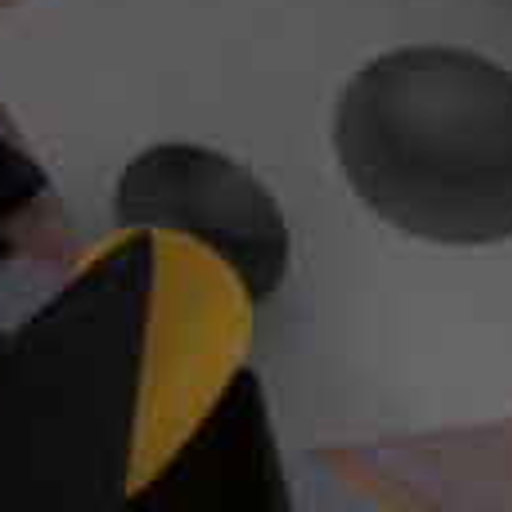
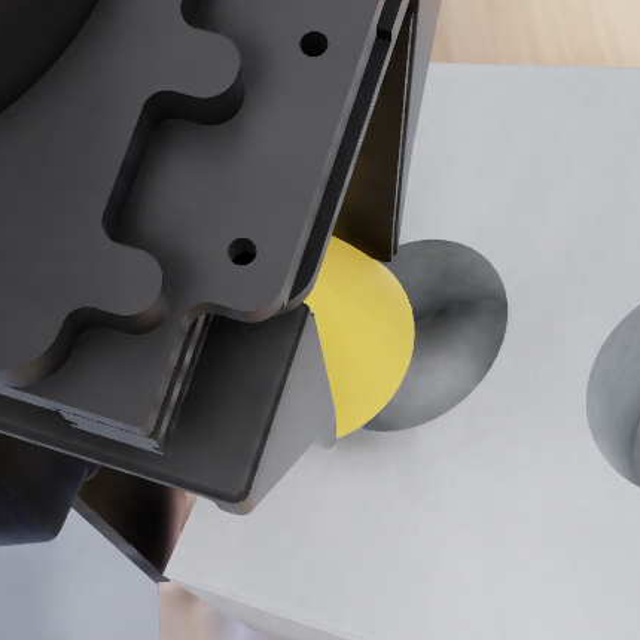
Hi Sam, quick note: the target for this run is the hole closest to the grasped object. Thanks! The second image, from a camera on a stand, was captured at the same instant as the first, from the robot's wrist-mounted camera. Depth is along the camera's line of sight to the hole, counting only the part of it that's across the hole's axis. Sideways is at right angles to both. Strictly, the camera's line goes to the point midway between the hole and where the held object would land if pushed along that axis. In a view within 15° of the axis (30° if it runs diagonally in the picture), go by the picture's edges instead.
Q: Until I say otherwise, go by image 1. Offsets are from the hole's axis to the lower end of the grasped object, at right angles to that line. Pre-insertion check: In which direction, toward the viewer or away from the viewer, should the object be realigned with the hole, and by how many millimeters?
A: Toward the viewer, 12.0 mm
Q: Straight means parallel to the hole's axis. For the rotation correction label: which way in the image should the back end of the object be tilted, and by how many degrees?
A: Left, 9°
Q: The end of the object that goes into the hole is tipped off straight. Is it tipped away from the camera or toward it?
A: away
